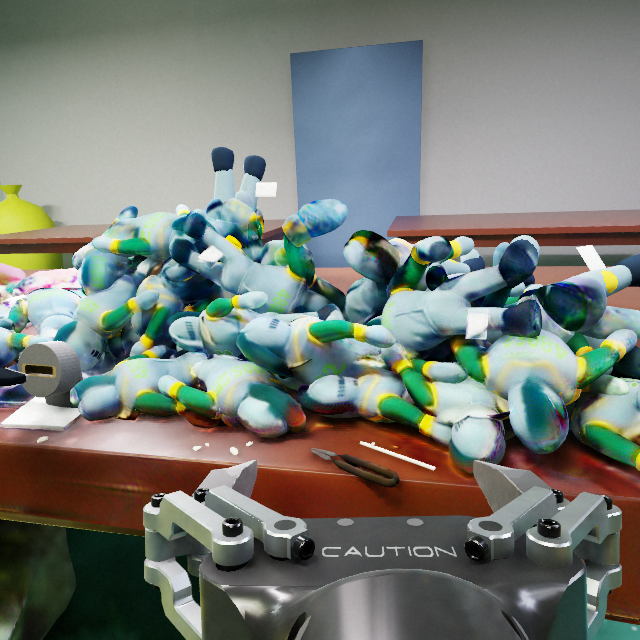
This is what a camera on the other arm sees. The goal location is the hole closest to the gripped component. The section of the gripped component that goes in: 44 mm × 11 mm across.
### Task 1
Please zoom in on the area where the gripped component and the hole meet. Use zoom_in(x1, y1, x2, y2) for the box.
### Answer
zoom_in(0, 330, 100, 430)
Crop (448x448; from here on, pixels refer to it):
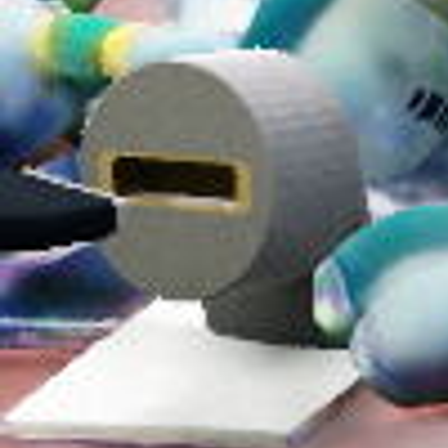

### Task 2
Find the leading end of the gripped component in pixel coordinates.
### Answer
(75, 199)

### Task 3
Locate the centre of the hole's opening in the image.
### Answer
(174, 181)

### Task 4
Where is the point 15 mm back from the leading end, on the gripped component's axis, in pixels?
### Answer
(23, 208)

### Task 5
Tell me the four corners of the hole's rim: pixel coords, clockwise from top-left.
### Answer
(112, 155), (236, 164), (237, 209), (112, 198)

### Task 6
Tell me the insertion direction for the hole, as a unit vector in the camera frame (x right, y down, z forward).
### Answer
[0.28, -0.05, 0.96]

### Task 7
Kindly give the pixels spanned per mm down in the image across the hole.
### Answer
3.4

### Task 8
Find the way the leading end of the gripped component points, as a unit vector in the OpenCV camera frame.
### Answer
[0.34, -0.06, 0.94]

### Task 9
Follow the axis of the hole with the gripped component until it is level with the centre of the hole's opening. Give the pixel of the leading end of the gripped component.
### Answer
(173, 181)

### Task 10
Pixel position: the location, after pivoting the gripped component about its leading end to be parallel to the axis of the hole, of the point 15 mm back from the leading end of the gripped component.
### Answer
(26, 208)

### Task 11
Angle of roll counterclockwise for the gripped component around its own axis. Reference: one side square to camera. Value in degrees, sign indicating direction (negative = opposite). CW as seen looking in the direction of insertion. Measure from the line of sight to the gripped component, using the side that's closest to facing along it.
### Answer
-20.0

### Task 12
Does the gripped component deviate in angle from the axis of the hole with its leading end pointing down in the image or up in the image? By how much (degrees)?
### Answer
Up, 0.1 deg

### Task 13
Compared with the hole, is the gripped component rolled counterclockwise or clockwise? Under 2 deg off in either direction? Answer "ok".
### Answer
Clockwise

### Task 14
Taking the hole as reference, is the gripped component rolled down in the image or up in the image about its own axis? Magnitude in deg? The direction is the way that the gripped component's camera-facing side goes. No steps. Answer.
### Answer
Down, 8.1 deg
